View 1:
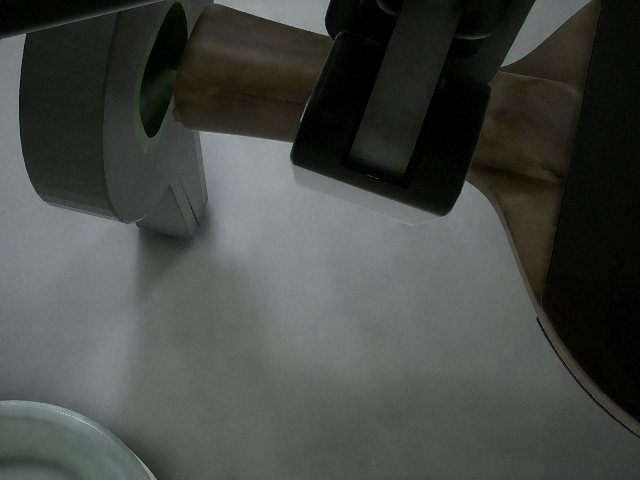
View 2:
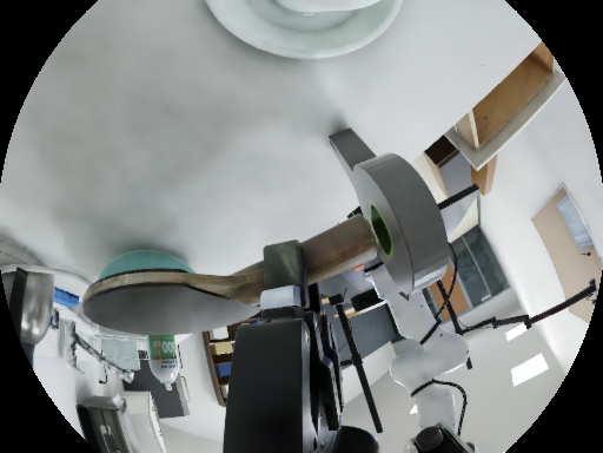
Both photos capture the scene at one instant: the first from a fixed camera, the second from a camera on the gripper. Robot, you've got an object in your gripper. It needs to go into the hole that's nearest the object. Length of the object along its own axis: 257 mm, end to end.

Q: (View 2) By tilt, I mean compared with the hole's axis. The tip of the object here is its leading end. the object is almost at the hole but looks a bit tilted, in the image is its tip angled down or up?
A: its tip is angled up.
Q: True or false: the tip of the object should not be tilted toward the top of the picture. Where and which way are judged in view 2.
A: True
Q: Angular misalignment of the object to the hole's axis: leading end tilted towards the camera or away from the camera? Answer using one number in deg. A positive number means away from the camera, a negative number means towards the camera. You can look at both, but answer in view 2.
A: +1
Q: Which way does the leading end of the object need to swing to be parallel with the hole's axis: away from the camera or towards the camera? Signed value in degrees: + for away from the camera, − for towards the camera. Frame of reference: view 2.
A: -1
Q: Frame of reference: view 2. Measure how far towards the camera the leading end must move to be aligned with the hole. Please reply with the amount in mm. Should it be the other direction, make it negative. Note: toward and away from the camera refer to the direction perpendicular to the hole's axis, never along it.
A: +5.3
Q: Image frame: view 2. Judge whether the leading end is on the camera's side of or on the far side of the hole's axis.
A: far side
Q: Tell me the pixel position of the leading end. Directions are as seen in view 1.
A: (194, 64)
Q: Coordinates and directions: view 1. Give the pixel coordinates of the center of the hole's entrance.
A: (164, 70)
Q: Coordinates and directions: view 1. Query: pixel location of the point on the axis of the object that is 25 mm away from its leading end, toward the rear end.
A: (283, 83)
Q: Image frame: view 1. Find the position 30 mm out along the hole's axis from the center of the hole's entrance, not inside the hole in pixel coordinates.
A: (273, 94)
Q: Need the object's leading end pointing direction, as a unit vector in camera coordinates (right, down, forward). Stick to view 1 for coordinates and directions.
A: [-0.96, -0.22, 0.16]
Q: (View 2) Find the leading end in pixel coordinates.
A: (369, 235)
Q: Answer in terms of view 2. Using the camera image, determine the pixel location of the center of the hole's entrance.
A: (380, 231)
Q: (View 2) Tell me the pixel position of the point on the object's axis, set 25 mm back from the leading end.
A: (333, 252)
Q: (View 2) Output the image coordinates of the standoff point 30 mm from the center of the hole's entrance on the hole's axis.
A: (334, 250)
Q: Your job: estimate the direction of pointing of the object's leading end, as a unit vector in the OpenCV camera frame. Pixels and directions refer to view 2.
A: [0.91, -0.41, -0.10]
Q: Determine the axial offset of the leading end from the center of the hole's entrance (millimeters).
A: 6.3
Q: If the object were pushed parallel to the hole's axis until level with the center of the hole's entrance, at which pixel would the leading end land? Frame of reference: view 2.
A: (378, 231)
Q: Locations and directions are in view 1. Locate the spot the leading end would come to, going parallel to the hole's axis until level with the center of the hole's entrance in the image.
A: (171, 59)
